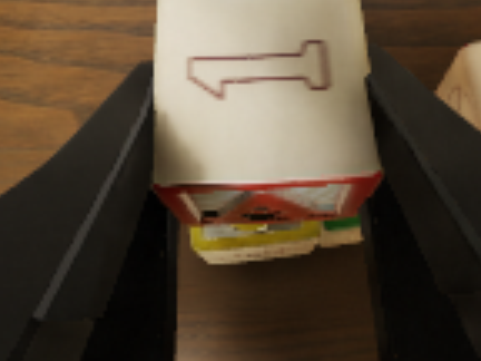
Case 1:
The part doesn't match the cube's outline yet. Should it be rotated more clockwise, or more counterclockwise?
It should be rotated more counterclockwise.

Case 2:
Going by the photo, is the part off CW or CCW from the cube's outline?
It's off 4.4° CW.

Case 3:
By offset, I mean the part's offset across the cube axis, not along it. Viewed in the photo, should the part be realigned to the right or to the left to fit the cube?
Left
